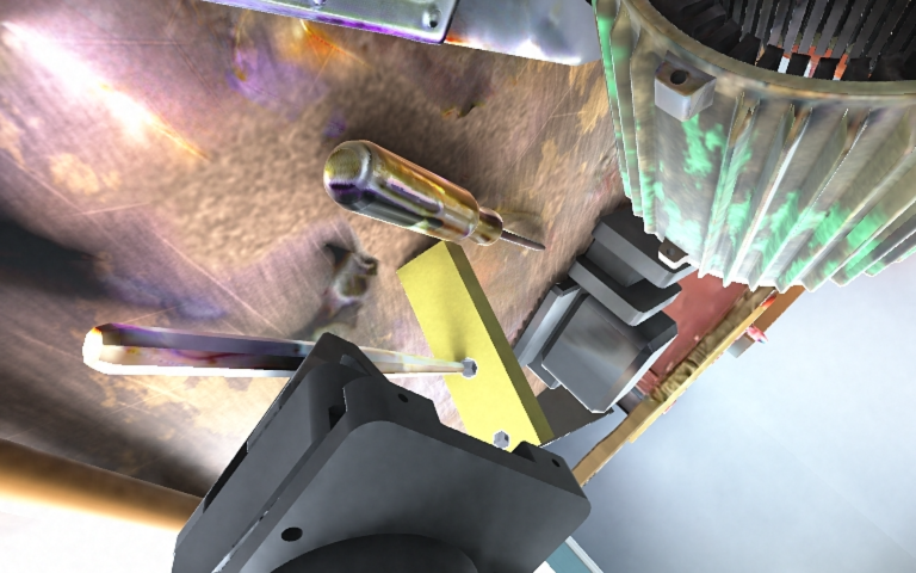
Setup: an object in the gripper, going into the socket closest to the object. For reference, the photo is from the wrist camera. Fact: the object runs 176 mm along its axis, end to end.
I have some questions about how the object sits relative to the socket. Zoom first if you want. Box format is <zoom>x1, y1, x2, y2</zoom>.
<zoom>400, 320, 520, 440</zoom>
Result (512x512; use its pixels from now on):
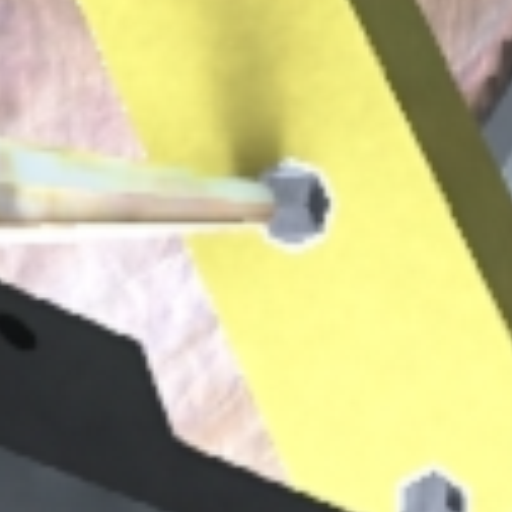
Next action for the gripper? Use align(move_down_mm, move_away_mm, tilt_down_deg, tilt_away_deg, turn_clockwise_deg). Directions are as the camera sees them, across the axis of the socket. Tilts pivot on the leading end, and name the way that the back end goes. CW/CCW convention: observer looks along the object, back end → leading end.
align(0.4, -4.6, 4, -6, 0)
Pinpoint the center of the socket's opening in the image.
(293, 205)
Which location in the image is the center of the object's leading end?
(256, 205)
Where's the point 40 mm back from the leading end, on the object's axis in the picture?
(61, 193)
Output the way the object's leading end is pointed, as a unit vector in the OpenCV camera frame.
[0.53, 0.16, 0.84]
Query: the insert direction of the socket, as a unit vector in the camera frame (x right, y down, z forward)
[0.43, 0.10, 0.90]
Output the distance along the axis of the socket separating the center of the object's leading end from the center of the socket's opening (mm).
0.6 mm
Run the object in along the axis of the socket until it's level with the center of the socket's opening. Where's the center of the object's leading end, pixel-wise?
(258, 205)
